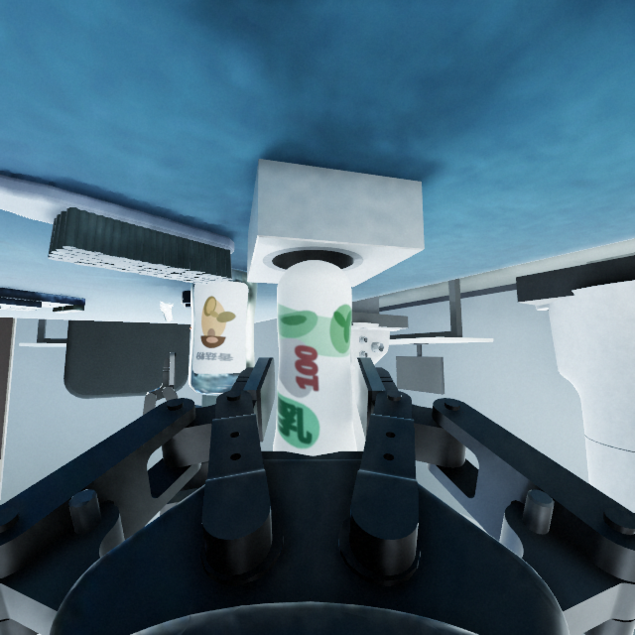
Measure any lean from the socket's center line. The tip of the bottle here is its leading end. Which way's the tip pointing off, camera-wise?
Away from the camera.
